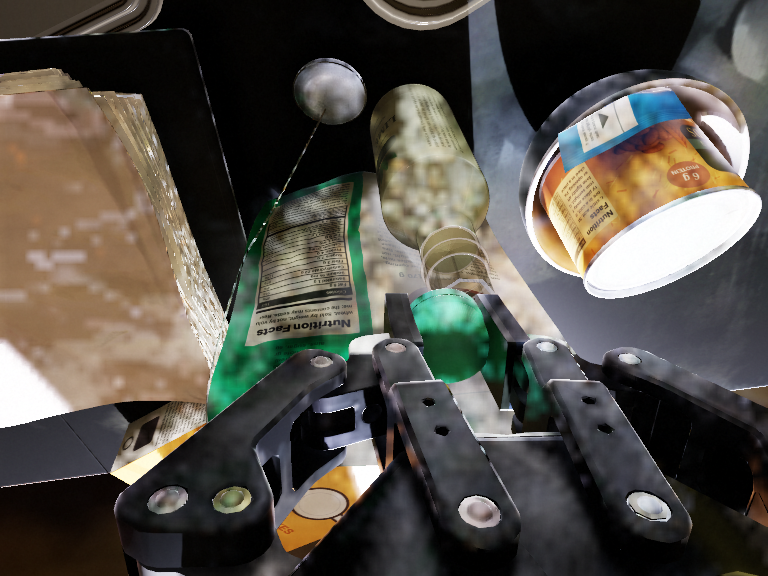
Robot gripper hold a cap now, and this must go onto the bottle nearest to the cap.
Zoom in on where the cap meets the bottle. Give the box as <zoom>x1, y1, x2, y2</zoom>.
<zoom>390, 220, 560, 390</zoom>
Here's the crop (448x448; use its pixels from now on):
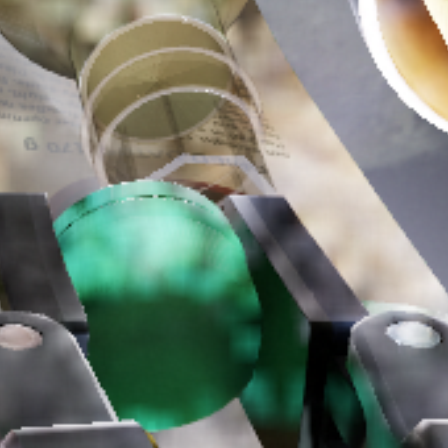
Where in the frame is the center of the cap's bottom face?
[136, 262]
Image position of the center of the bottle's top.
[198, 213]
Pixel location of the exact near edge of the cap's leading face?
[112, 183]
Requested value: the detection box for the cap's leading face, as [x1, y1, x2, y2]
[36, 179, 235, 339]
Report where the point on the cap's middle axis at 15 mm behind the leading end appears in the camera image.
[156, 341]
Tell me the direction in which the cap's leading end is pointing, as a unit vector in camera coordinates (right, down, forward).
[-0.06, -0.56, 0.83]
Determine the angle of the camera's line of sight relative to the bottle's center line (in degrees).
43°
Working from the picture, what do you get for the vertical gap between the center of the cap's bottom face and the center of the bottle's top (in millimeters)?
10 mm
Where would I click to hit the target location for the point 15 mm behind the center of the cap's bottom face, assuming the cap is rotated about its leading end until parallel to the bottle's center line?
[157, 349]
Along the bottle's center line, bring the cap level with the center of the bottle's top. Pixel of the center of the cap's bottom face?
[124, 213]
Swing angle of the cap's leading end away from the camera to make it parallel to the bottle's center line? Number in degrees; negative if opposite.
-5
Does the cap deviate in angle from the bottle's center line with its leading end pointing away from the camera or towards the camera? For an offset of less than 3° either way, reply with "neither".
away
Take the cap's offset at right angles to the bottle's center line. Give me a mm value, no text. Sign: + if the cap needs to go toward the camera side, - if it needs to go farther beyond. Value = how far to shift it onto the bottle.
-3
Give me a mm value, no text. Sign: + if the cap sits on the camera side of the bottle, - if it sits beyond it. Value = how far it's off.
3
